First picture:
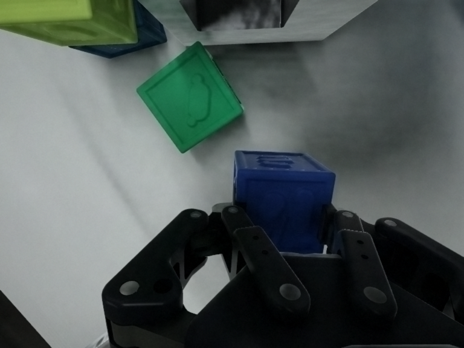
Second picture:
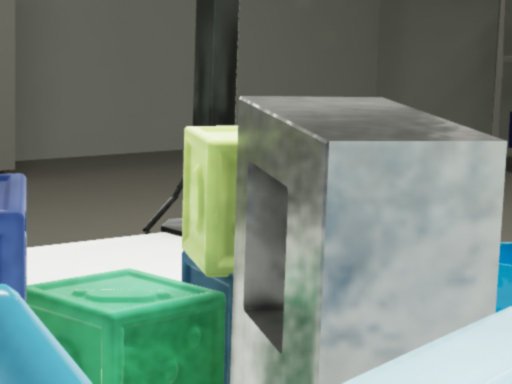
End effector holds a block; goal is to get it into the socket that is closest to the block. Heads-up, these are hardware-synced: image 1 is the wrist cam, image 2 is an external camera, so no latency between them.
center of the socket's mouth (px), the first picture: x=240, y=16
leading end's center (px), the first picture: x=278, y=159
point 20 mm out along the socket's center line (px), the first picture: x=241, y=56
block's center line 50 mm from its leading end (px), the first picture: x=271, y=230
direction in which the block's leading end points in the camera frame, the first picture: [0.05, -0.96, -0.29]
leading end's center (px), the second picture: x=26, y=276
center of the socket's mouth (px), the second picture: x=264, y=252
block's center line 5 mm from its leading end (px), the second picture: x=9, y=276
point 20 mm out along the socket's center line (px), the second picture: x=205, y=254
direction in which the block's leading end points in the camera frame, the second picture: [0.99, 0.00, 0.16]
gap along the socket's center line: 80.7 mm
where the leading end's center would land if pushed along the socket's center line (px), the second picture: x=280, y=270
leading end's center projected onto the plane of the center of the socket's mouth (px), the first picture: x=280, y=14
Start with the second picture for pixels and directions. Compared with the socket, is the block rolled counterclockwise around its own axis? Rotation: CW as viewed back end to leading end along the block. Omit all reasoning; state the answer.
no
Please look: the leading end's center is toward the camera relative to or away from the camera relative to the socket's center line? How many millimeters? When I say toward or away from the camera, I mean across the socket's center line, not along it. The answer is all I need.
toward, 21.3 mm
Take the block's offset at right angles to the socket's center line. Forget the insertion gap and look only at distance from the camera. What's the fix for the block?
Move it away from the camera.
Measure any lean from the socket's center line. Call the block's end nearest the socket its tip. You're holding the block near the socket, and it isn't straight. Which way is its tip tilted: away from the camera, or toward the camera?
toward
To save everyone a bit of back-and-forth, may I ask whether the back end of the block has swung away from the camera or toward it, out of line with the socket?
Away
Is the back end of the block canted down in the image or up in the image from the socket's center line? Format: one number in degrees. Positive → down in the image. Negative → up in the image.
-1
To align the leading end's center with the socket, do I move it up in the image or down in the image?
up
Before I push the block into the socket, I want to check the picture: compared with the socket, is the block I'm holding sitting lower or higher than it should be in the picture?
lower
